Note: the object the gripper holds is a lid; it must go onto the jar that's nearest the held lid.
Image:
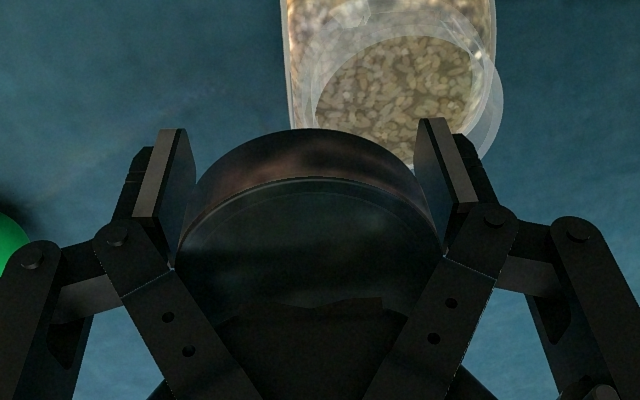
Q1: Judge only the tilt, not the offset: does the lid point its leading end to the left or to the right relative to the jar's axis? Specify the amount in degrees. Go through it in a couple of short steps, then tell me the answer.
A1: Leading end at (307, 232)
10 mm back along its center line: (309, 257)
If it were straight, that would be at (309, 258)
The difference has a component of 0.1 px to the left
At about 3.86 px/mm, that's 0.1 / 3.86 = 0.0 mm
Its tail end leans asin(0.0 / 10) = 0° that way
So: 0 degrees
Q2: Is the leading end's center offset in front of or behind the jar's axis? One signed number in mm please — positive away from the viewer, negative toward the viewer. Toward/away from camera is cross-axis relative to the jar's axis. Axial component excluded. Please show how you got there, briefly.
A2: Leading end at (307, 232), jar at (403, 123)
Gap along the axis ≈ 30.7 mm
Pushed straight on, it lands at (303, 168)
Its miss has a component of 23.3 px away from the viewer
Scale that way ≈ 2.71 px/mm
Offset = 23.3 / 2.71 = 8.6 mm
So: 8.6
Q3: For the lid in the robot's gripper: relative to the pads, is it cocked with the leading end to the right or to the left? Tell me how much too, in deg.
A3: 1 degree left
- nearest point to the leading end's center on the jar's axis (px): (426, 182)
